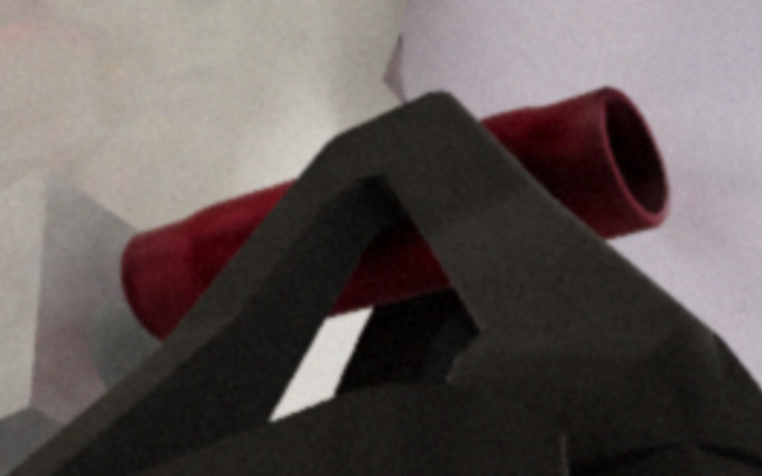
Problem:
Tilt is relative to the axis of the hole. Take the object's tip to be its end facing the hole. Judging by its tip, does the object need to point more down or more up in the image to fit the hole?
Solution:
down

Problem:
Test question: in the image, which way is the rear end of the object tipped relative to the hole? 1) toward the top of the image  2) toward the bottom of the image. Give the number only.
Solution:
2

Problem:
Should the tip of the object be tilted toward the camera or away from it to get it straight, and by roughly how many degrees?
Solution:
Toward the camera, 6°

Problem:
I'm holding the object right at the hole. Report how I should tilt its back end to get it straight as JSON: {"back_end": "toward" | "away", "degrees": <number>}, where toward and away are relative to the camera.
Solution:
{"back_end": "away", "degrees": 6}

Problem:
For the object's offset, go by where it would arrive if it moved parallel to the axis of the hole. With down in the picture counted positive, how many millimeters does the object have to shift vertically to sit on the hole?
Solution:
6.4 mm

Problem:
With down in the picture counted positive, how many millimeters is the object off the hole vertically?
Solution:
-6.4 mm

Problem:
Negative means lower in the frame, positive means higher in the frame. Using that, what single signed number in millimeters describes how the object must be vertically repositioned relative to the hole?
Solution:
-6.4 mm

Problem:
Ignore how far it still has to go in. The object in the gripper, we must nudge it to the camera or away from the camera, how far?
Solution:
To the camera, 2.1 mm.

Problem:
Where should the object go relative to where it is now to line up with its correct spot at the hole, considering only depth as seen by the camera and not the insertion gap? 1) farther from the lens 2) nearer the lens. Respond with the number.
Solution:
2

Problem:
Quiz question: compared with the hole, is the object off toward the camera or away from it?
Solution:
Away from it
